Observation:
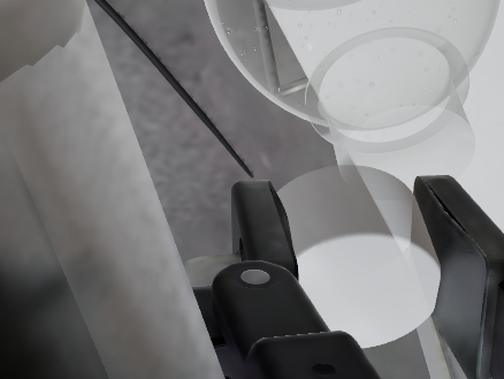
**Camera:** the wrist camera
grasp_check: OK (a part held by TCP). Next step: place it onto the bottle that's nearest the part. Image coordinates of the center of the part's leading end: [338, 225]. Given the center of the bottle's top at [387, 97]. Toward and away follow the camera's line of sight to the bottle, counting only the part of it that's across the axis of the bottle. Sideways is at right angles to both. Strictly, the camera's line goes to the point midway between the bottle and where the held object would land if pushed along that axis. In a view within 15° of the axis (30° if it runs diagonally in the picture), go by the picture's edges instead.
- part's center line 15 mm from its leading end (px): [353, 284]
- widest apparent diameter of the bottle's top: 168 px
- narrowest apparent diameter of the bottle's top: 118 px
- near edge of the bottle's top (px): [372, 36]
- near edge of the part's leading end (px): [320, 168]
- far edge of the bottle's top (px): [400, 151]
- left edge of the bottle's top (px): [307, 117]
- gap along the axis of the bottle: 30.1 mm
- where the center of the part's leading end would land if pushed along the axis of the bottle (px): [314, 120]

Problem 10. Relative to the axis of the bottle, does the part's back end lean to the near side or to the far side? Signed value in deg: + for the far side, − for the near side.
-5

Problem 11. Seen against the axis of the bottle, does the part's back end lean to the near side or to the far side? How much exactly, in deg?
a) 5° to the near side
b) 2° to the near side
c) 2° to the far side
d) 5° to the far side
a

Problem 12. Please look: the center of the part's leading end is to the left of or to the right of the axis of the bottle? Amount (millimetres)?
left, 15.4 mm

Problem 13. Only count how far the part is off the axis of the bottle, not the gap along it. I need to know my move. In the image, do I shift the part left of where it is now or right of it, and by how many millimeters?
Right of it, 15.4 mm

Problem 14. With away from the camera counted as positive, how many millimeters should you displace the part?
-1.1 mm

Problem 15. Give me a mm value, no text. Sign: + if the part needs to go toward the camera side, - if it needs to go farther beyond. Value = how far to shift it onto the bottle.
1.1
